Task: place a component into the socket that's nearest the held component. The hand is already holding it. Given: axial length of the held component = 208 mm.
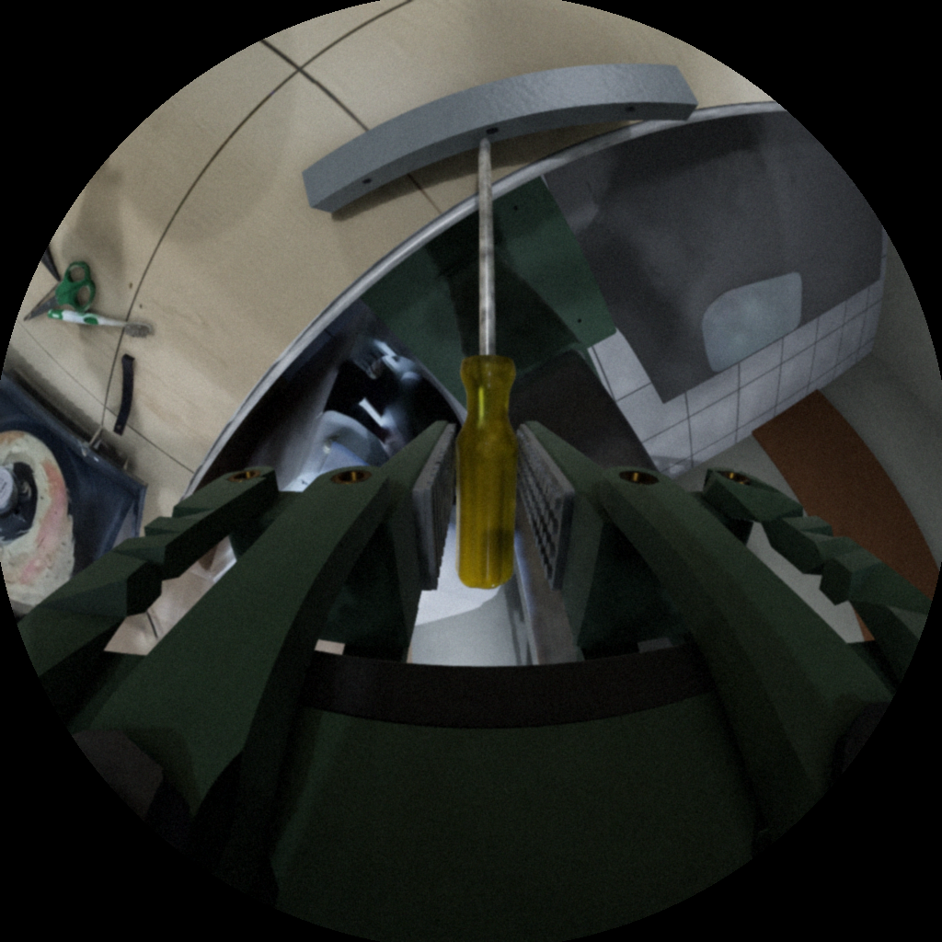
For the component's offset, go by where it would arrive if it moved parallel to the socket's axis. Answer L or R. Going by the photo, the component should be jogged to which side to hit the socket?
R
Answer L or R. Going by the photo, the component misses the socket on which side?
L
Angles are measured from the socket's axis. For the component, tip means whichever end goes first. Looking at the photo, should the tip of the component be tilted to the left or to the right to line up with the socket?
To the left.
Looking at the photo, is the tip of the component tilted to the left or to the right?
To the right.
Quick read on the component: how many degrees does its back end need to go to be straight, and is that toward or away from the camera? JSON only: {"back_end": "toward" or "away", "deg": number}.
{"back_end": "away", "deg": 22}
